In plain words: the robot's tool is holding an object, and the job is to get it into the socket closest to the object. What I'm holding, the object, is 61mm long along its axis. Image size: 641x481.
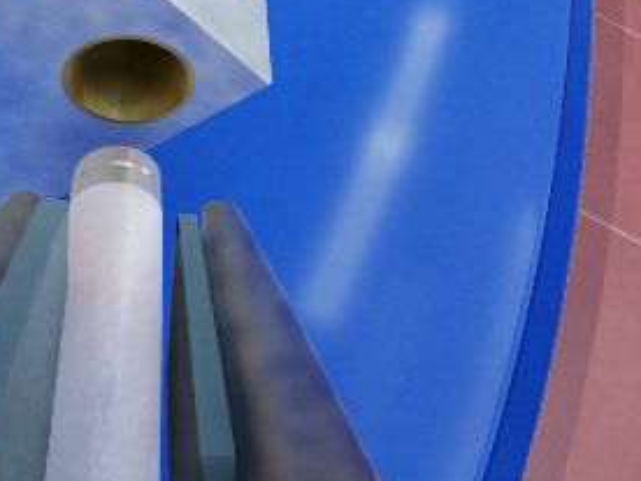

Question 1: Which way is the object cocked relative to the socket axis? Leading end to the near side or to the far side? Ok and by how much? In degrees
12 deg to the far side

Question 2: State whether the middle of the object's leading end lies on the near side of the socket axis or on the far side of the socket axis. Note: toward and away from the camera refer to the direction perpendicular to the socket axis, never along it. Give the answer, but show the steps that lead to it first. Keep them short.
Leading end at [117, 171], socket at [127, 82]
Gap along the axis ≈ 7.5 mm
Pushed straight in, it lands at [122, 129]
Its miss has a component of 47.7 px to the far side
Scale that way ≈ 4.64 px/mm
Offset = 47.7 / 4.64 = 10.3 mm
So: far side

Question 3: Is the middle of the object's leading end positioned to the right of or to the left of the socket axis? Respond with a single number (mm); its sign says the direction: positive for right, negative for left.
-0.2
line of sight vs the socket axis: 48 deg
